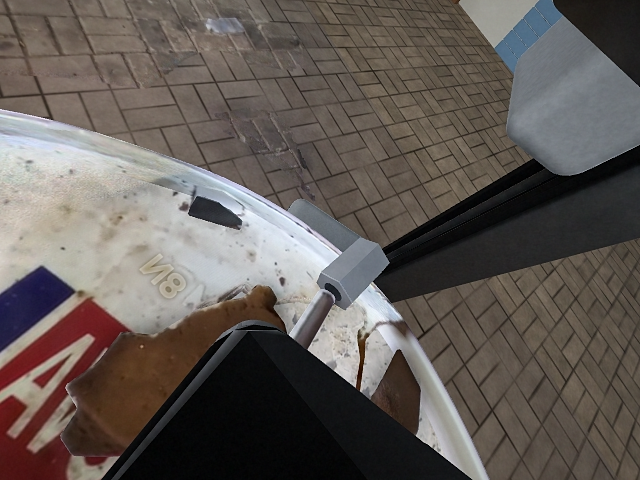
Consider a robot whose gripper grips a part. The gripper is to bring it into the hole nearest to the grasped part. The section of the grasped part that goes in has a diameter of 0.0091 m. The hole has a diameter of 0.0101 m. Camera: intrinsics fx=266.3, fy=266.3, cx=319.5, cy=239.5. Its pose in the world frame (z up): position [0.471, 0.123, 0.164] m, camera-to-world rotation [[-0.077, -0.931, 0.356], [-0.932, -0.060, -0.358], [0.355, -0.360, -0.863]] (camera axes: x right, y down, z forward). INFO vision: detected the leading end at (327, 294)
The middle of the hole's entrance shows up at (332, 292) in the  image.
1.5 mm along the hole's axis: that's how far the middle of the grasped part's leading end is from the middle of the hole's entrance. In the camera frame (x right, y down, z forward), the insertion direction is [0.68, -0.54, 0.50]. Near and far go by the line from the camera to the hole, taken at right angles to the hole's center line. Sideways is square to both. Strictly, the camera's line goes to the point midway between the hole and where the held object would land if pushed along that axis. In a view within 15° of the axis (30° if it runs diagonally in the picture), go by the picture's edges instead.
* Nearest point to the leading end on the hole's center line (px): (330, 294)
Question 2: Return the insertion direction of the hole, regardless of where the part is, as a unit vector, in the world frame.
[0.63, -0.78, 0.00]
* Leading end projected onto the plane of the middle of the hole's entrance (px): (329, 292)
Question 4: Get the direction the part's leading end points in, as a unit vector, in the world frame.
[0.79, -0.62, -0.02]
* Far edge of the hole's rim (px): (329, 295)
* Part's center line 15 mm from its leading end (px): (309, 323)
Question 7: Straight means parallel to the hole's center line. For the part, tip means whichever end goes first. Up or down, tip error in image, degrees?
Up 13°
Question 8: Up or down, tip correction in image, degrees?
Down 13°
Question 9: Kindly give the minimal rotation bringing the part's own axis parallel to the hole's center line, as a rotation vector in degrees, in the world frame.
[-1, -1, -13]
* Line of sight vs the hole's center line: 65°
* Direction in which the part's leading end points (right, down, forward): [0.51, -0.69, 0.52]
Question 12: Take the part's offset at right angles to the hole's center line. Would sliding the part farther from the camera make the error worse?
Yes
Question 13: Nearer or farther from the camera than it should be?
farther
